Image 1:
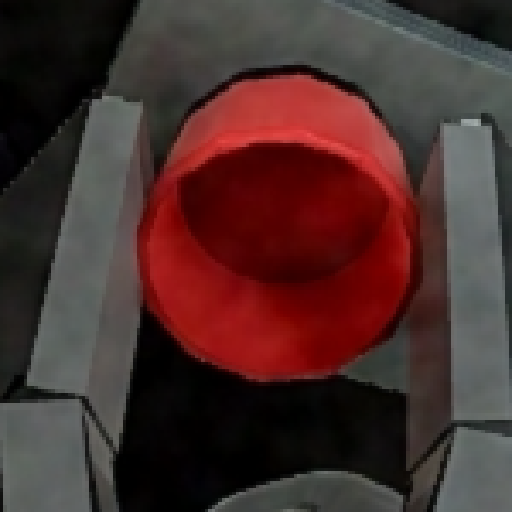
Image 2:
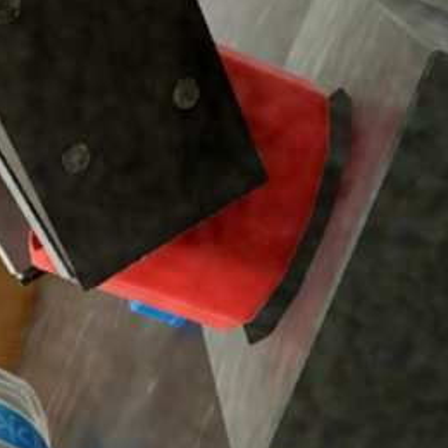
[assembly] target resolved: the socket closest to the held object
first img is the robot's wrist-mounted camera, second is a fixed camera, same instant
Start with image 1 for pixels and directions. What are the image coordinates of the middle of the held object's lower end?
(285, 185)
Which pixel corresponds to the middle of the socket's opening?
(284, 178)
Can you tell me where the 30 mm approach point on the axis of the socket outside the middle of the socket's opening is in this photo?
(295, 261)
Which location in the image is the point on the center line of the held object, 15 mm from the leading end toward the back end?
(283, 222)
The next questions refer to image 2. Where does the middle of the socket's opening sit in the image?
(295, 215)
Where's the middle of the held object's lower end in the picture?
(274, 207)
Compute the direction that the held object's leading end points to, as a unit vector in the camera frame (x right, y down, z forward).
[0.89, 0.34, 0.31]
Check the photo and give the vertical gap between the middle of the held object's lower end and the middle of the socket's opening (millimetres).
3.1
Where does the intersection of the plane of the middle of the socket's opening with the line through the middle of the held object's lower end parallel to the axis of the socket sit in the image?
(295, 215)
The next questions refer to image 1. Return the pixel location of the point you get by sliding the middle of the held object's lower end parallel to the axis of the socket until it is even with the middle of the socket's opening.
(284, 178)
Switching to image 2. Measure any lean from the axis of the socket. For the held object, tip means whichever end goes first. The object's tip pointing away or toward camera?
away
